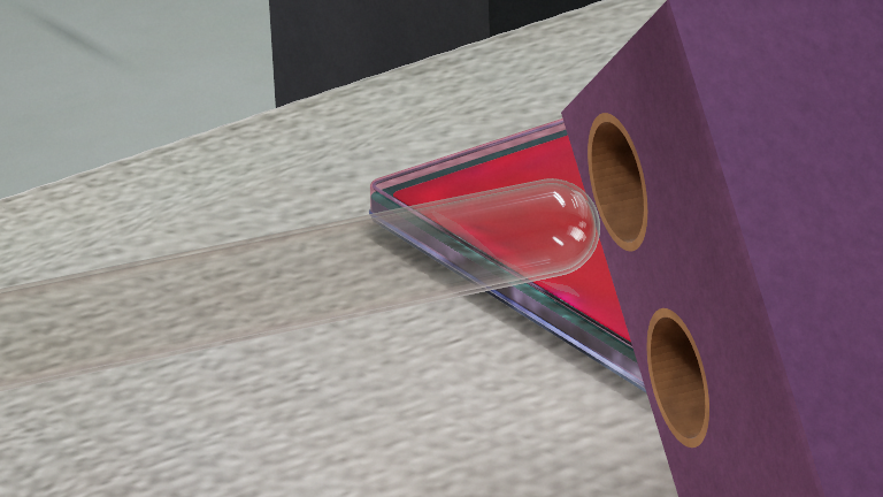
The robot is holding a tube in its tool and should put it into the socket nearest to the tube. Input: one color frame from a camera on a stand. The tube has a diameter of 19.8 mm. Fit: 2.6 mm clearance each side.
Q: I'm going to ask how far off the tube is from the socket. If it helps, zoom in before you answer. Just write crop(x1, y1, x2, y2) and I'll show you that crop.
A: crop(250, 0, 710, 460)
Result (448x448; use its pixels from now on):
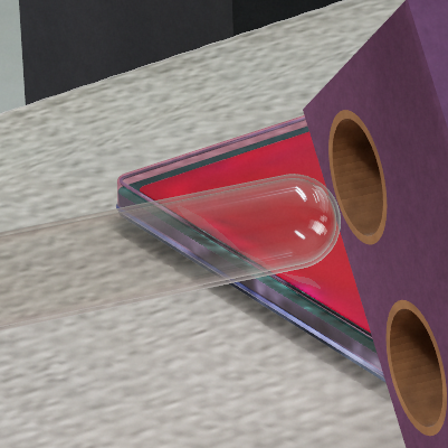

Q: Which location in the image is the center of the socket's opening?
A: (357, 177)

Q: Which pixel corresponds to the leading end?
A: (338, 212)

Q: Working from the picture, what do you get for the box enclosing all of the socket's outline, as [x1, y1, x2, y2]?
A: [332, 118, 383, 235]

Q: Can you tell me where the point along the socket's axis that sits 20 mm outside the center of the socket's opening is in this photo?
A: (270, 196)

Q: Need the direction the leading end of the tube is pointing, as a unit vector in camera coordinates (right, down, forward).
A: [0.96, -0.20, 0.21]

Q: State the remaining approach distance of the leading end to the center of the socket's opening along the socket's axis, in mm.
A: 6 mm

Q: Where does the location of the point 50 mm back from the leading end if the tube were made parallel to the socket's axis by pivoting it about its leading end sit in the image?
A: (115, 261)

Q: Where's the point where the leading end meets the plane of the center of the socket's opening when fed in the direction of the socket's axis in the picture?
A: (366, 206)

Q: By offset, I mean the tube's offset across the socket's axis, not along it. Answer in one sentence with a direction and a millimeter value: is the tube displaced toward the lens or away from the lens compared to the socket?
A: It is displaced 1 mm toward the lens.

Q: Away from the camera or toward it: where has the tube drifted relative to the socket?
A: Toward it

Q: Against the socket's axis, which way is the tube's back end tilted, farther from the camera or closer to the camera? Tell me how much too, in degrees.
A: farther, 7°
